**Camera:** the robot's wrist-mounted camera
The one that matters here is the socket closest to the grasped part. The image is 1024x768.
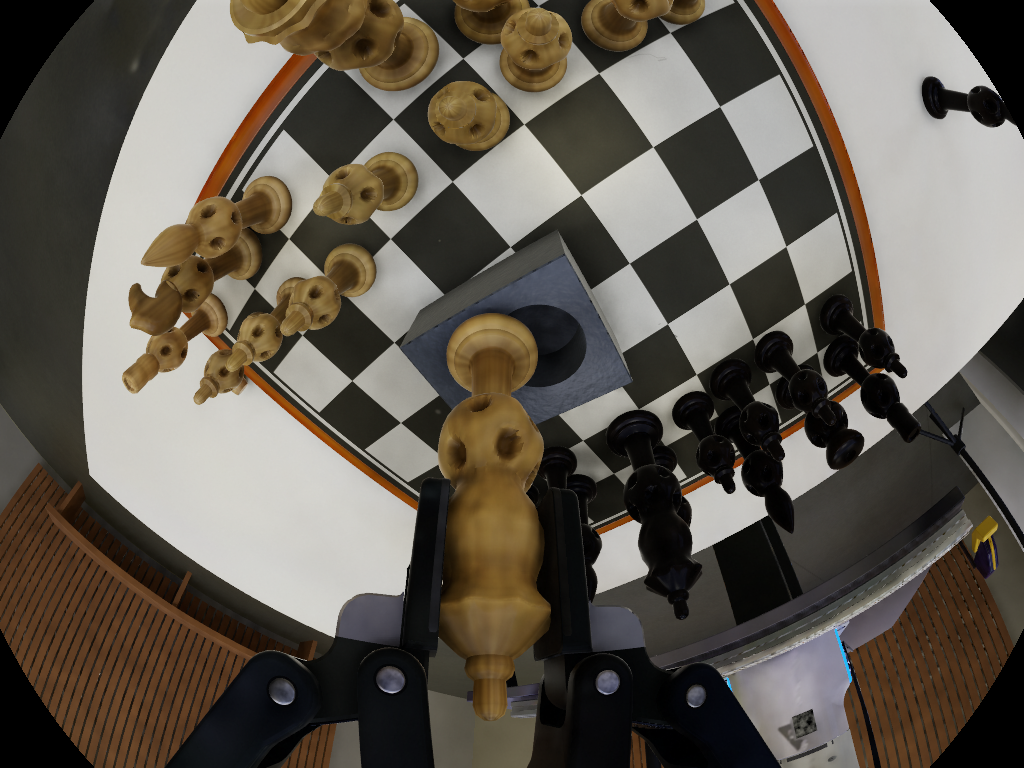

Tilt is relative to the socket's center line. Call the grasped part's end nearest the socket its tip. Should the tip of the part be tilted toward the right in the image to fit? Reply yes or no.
yes

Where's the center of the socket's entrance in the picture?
x=538, y=348

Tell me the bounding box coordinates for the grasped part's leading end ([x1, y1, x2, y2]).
[447, 311, 536, 388]

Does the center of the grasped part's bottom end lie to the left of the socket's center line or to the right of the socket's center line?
left

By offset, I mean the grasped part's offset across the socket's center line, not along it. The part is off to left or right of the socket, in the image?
Left

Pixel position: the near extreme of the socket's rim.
x=542, y=304

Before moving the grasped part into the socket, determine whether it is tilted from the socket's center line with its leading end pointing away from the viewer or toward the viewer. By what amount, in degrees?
1 degree away

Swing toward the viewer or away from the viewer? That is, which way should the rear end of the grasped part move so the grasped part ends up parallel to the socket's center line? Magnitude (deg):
1 degree away

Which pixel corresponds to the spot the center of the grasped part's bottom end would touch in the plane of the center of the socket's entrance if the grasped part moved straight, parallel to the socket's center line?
x=493, y=346

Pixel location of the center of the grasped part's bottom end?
x=492, y=352

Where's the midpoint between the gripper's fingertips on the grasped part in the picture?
x=494, y=502

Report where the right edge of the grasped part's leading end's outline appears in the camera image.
x=536, y=352

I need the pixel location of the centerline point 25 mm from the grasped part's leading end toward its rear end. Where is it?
x=492, y=390
